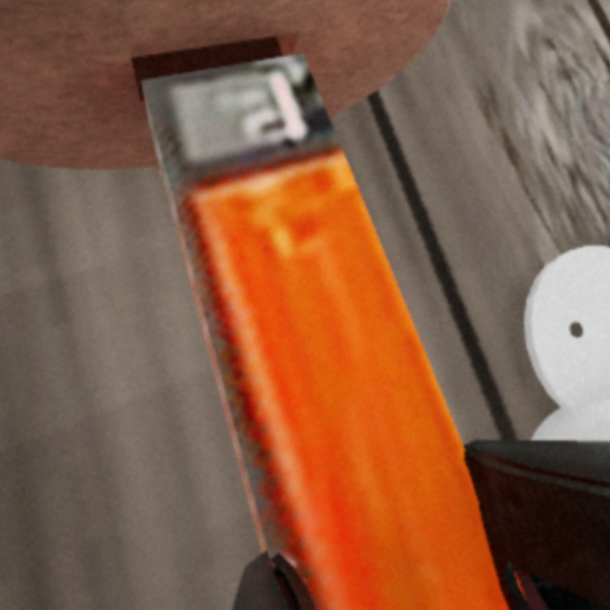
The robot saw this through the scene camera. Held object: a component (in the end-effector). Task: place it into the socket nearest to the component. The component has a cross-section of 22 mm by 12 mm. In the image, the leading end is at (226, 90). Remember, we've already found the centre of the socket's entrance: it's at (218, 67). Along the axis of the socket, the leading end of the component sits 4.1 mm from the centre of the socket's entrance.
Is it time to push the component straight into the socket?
No. Tilt the component's rear end 2° left and 7° to the far side, pivoting on its leading end. Twist it 2° counterclockwise, as seen from its rear end. Then guide it straight in.
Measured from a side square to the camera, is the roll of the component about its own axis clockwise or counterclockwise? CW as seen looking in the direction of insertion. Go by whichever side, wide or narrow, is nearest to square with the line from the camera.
Clockwise
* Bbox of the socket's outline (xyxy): [129, 32, 298, 100]
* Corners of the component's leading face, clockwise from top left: (141, 80), (303, 53), (293, 98), (149, 127)
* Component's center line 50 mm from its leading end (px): (345, 445)
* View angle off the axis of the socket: 62°
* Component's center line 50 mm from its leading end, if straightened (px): (327, 449)
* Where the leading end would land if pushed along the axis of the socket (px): (219, 66)
